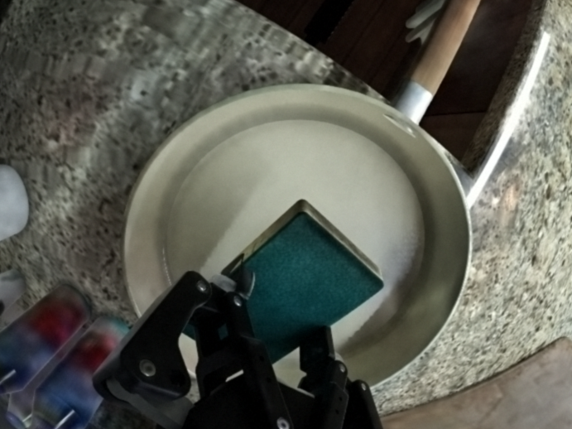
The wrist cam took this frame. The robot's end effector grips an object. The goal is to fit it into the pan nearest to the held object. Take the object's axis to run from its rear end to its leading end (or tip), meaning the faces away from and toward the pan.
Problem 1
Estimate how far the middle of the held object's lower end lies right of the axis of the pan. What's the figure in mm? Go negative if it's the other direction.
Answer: -15
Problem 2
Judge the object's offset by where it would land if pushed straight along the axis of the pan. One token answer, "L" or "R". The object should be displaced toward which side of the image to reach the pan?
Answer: R
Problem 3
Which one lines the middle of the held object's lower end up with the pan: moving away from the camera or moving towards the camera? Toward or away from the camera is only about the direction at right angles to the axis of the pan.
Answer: Away
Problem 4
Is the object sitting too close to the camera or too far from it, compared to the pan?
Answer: Too close
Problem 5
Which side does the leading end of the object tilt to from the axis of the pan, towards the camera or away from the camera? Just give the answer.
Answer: Towards
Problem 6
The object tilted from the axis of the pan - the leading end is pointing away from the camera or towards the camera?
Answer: Towards
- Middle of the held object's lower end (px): x=278, y=291
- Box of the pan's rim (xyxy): [125, 89, 468, 404]
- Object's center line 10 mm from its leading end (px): x=278, y=302
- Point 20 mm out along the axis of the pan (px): x=301, y=300
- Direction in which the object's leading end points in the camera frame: [0.01, -0.33, 0.95]
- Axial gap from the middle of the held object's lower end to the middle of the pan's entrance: 31 mm
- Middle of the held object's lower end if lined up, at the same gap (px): x=302, y=309
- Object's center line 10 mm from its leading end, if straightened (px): x=278, y=300
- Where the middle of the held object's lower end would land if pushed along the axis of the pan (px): x=279, y=270
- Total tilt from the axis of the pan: 10 degrees
